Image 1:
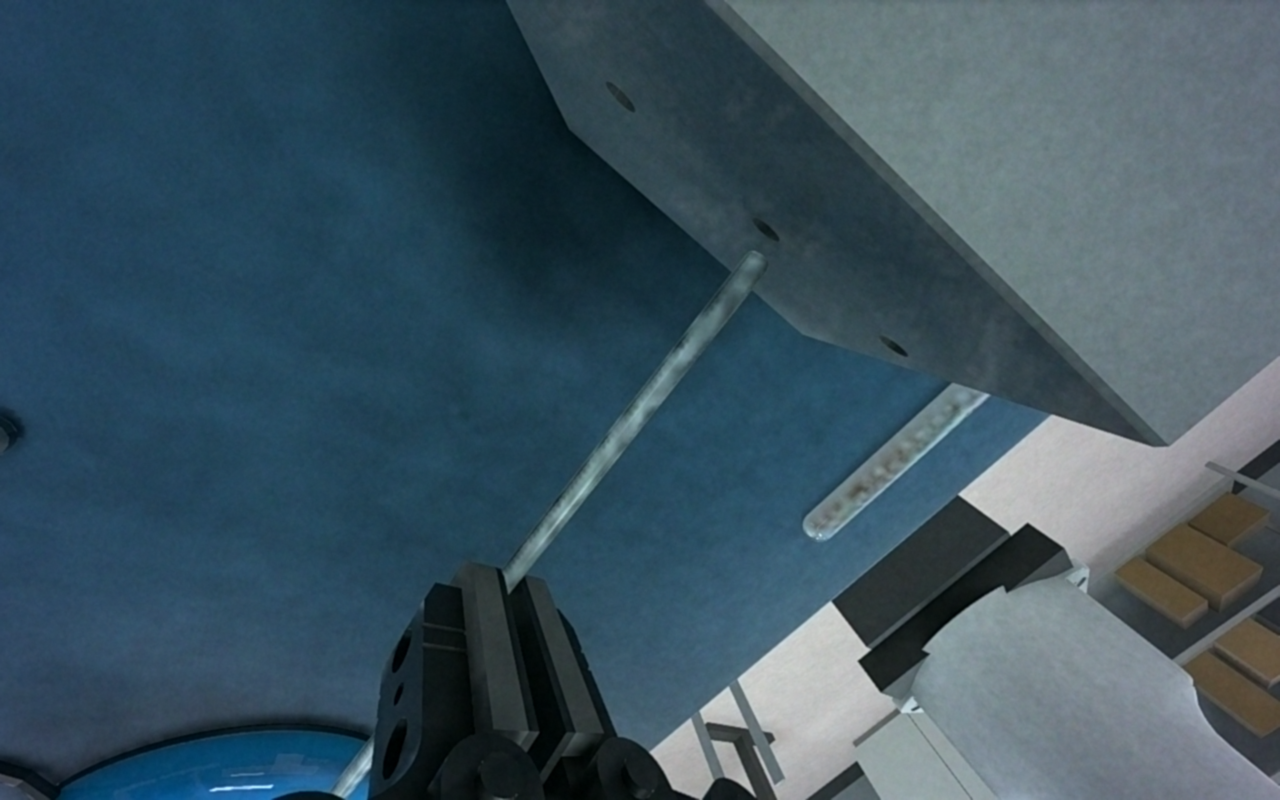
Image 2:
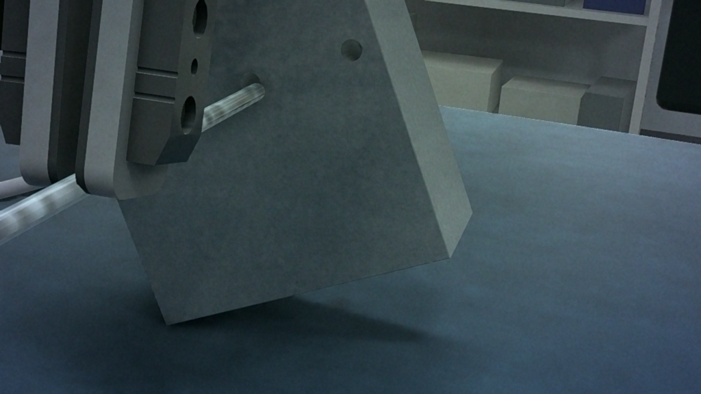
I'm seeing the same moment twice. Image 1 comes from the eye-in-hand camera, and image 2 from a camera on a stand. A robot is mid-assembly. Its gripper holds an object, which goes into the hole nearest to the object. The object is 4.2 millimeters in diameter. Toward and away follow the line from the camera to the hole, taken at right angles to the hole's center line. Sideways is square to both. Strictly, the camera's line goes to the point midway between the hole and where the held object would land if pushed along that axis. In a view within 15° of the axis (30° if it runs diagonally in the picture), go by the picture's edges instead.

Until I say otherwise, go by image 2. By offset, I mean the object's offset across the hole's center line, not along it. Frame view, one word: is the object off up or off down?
down
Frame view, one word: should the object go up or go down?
up
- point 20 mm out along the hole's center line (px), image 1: (681, 330)
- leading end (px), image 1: (761, 256)
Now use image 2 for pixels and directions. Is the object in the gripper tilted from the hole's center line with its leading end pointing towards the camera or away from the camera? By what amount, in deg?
away, 2°
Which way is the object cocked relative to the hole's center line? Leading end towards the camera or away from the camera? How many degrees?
away, 2°
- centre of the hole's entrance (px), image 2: (250, 83)
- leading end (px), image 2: (258, 90)
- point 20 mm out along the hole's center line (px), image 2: (220, 97)
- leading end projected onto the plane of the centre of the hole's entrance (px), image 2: (262, 88)
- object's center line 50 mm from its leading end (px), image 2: (181, 131)
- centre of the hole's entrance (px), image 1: (765, 229)
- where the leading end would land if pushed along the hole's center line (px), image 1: (773, 241)
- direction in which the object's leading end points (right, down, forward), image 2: [0.23, -0.27, 0.93]
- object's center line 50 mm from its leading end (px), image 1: (584, 481)
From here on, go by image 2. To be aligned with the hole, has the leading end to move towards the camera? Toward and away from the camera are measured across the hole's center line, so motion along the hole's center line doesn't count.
no
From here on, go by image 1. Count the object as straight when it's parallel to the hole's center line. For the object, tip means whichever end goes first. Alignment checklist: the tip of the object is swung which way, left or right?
left
